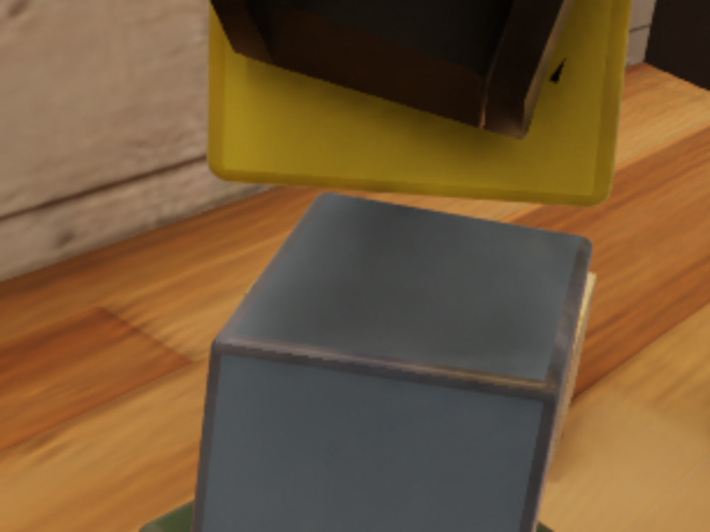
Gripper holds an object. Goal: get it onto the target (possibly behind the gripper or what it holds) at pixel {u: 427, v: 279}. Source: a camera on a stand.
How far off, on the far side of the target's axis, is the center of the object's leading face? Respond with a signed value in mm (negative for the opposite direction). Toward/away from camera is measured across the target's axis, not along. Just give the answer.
-6.0
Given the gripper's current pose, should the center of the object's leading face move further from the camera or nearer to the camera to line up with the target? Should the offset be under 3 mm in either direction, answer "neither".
Further
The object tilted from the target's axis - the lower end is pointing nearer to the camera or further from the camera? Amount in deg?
Nearer, 5°
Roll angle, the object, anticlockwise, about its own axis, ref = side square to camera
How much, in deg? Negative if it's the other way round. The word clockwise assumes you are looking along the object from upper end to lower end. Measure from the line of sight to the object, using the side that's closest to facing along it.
-6
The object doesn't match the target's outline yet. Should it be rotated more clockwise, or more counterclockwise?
It should be rotated more clockwise.
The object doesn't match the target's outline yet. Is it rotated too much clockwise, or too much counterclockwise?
It's rotated too much counterclockwise.
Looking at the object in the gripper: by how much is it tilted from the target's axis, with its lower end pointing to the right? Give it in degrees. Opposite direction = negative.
4
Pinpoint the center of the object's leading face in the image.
(439, 136)
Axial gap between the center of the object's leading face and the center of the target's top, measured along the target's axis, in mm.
18.0 mm
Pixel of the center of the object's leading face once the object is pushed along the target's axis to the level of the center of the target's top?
(413, 312)
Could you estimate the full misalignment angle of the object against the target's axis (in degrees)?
6°
